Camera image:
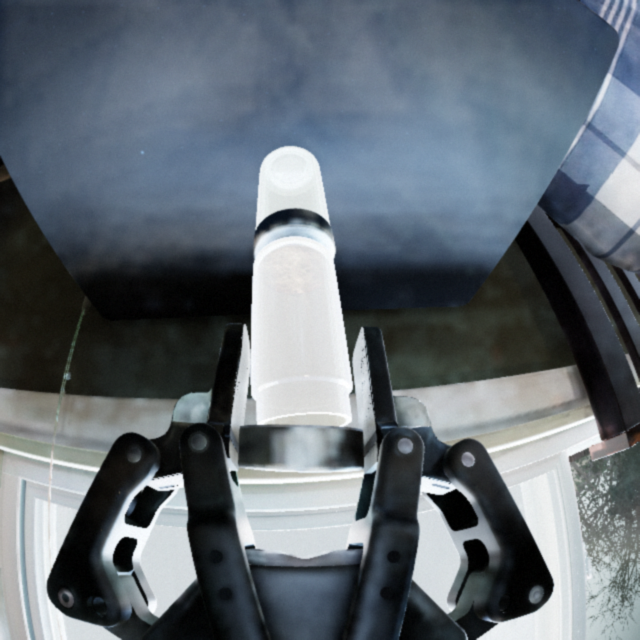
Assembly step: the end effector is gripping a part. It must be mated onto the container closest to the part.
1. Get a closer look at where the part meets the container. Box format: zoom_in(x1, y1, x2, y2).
zoom_in(150, 320, 400, 570)
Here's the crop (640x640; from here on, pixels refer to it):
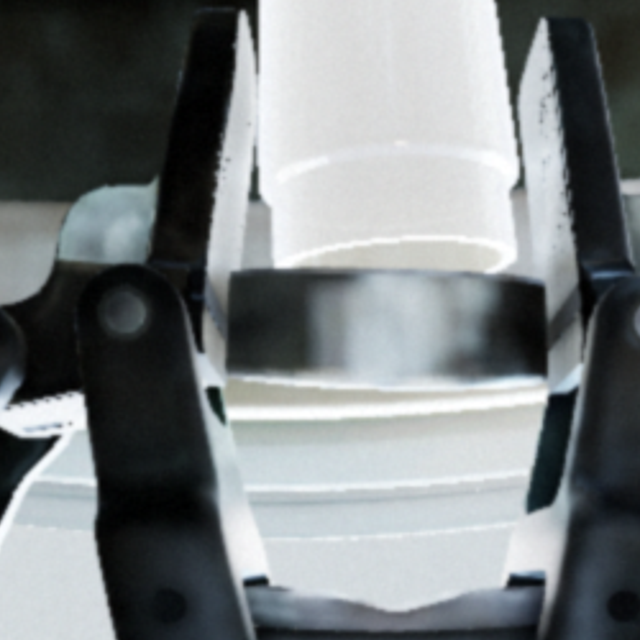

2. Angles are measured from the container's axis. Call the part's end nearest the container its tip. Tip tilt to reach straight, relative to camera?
7° away from the camera.

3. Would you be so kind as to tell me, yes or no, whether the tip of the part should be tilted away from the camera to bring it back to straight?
Yes

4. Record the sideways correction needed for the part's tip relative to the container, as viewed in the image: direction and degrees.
Left, 5°

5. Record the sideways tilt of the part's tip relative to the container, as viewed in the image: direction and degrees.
Right, 5°

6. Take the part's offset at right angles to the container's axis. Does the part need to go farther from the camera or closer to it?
Farther from the camera, by 16.8 mm.

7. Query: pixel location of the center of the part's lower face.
(385, 285)

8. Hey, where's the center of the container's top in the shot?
(396, 269)

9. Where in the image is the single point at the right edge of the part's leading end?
(546, 285)

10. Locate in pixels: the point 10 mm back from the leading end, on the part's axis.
(384, 357)

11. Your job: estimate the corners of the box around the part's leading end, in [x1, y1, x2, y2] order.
[223, 266, 548, 297]

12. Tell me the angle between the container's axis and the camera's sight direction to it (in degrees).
77°

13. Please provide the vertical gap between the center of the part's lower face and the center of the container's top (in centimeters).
0.61 cm

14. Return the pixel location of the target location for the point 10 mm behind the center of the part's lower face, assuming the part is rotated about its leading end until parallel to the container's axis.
(390, 356)

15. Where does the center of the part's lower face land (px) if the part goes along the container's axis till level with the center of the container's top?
(382, 242)
